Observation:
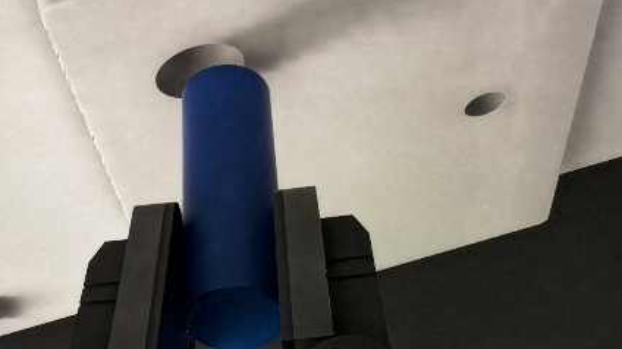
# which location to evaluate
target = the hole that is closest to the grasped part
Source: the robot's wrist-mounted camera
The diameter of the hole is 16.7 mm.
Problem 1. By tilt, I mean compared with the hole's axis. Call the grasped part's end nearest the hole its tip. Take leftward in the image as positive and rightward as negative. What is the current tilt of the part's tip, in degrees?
-11°
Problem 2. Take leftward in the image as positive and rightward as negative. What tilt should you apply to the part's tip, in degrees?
11°
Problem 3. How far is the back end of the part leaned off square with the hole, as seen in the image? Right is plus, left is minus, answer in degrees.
-11°
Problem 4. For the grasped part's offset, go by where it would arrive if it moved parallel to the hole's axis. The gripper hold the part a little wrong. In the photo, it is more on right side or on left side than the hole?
Right side
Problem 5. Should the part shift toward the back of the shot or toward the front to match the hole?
Toward the back
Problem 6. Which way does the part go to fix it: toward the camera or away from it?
Away from the camera, 1.4 mm.
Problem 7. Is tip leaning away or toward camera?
away
